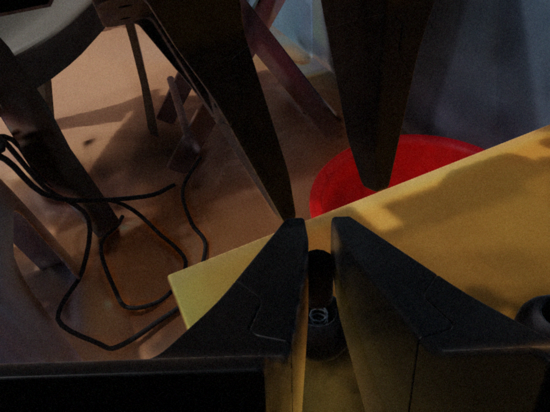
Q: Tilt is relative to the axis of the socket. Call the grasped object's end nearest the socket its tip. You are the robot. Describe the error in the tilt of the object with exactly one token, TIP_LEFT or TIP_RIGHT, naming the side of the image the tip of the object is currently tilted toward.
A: TIP_LEFT
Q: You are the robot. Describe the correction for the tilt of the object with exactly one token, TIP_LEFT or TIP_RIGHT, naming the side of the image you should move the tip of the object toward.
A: TIP_RIGHT
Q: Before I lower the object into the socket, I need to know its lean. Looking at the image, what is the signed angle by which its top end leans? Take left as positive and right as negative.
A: -4°
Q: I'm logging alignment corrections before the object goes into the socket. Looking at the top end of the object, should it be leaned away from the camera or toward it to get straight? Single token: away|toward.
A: toward
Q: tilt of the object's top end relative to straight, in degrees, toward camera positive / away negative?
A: -10°
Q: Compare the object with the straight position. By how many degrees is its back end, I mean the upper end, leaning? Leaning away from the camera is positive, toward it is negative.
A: +10°
